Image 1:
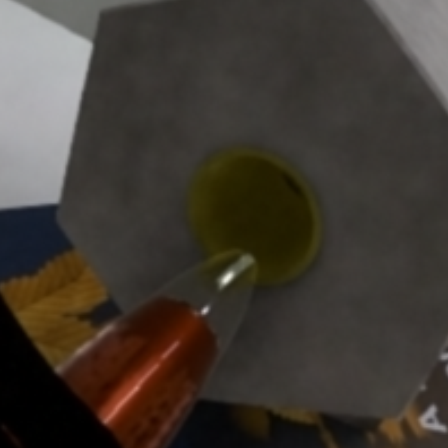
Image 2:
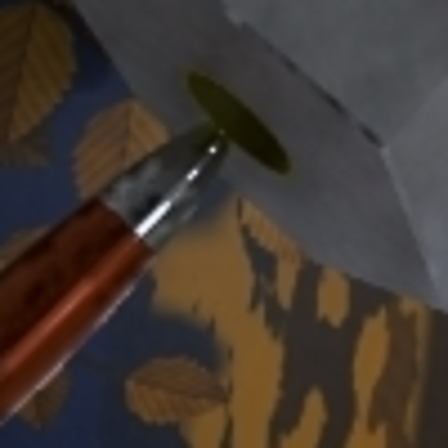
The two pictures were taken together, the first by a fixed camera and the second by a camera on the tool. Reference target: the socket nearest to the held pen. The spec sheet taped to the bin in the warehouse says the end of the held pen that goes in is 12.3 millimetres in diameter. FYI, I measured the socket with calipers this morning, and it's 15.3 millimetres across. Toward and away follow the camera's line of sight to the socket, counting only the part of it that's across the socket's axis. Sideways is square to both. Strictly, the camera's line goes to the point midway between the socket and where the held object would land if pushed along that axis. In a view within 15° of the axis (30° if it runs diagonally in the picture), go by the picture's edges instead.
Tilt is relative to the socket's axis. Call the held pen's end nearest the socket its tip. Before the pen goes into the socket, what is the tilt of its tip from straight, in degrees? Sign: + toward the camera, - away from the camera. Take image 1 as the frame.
+7°
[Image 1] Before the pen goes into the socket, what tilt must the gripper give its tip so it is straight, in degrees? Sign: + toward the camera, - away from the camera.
-7°
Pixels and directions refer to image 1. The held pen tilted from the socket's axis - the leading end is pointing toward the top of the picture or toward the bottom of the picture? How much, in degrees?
up, 4 degrees
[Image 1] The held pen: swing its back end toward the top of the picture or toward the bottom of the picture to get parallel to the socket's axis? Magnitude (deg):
up, 4 degrees
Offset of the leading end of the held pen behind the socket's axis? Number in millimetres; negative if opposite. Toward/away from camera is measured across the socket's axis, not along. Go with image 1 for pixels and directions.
+4
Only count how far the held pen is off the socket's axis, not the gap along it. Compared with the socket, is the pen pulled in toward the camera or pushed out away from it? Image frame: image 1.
Pushed out
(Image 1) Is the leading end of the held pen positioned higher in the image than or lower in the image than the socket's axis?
lower
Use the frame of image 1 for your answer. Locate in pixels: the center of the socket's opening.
(251, 218)
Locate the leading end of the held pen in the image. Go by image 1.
(243, 261)
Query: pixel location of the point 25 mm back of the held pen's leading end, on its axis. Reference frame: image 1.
(123, 394)
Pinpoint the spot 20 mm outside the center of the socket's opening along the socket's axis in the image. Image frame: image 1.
(161, 292)
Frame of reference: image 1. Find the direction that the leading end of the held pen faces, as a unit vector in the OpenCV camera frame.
[0.47, -0.47, 0.74]
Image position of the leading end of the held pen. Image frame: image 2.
(221, 131)
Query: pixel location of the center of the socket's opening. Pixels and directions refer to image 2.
(238, 123)
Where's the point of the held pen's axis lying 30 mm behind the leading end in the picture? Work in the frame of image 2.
(33, 314)
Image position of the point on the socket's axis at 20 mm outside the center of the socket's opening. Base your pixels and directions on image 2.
(113, 254)
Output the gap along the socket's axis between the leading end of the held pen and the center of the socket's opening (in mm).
1 mm
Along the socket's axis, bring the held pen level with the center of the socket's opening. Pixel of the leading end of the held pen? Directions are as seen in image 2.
(224, 127)
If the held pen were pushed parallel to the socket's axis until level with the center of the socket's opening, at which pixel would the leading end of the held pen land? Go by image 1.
(245, 259)
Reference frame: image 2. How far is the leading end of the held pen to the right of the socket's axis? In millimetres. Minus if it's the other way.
-1
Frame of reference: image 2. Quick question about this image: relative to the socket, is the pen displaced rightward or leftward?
It's displaced leftward.
